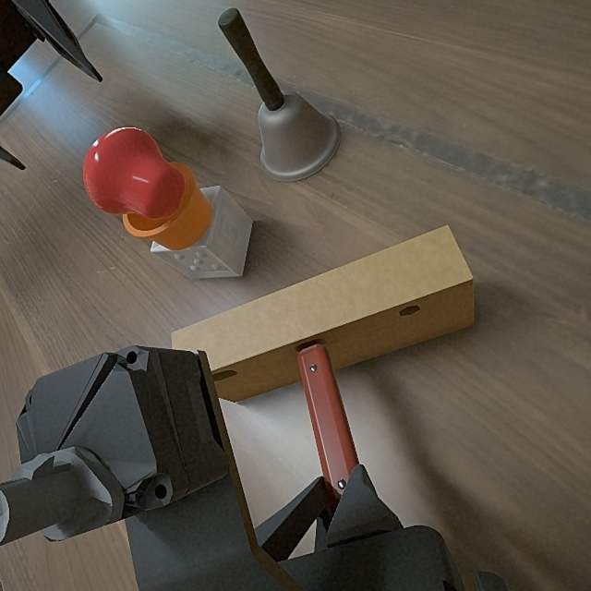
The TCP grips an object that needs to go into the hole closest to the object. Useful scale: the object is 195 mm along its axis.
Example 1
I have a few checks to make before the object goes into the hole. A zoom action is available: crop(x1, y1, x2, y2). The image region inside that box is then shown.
crop(230, 320, 420, 510)
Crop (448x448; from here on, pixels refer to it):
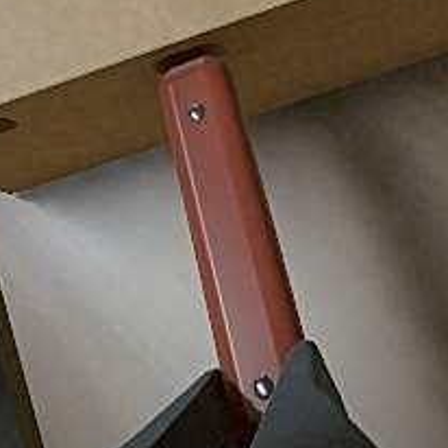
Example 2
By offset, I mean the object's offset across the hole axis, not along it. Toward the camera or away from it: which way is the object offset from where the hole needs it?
Toward
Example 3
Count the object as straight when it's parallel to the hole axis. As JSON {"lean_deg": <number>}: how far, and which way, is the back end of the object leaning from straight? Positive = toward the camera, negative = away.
{"lean_deg": 6}
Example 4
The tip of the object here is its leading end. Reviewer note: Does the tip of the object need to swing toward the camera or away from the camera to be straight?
The tip needs to swing 6° toward the camera.
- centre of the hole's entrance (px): x=188, y=58
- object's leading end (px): x=191, y=66
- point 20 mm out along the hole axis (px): x=207, y=139
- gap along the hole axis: 4 mm
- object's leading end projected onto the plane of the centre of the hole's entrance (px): x=188, y=52
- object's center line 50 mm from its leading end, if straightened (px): x=244, y=289
